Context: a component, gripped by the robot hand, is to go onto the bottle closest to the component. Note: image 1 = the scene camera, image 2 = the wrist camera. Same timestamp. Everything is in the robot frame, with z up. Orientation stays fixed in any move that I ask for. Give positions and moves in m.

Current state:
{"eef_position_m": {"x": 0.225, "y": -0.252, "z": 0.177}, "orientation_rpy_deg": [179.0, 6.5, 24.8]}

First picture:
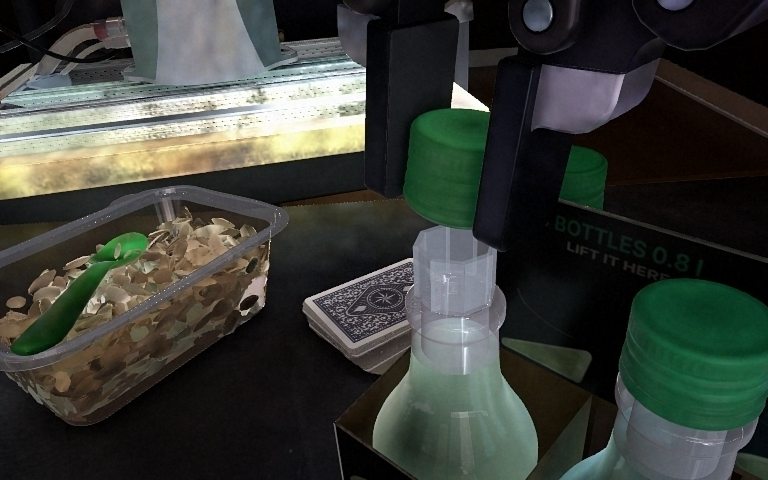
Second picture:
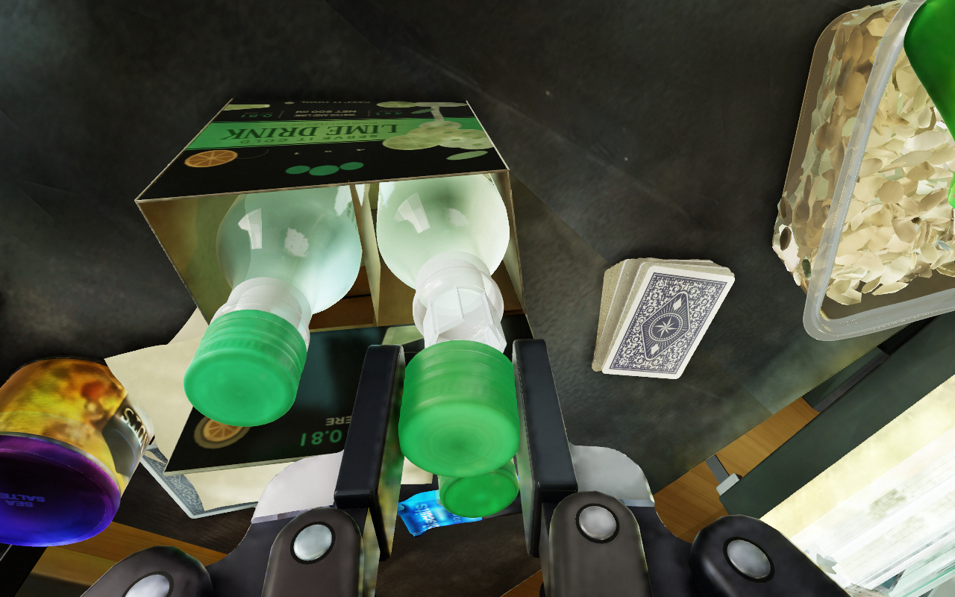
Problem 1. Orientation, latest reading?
[179.0, 6.5, 24.8]
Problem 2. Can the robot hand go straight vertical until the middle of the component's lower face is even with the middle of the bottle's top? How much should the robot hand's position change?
{"x": 0.000, "y": 0.000, "z": -0.012}
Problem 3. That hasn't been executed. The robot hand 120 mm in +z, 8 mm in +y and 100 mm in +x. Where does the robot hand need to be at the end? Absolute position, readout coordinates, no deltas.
{"x": 0.325, "y": -0.244, "z": 0.297}
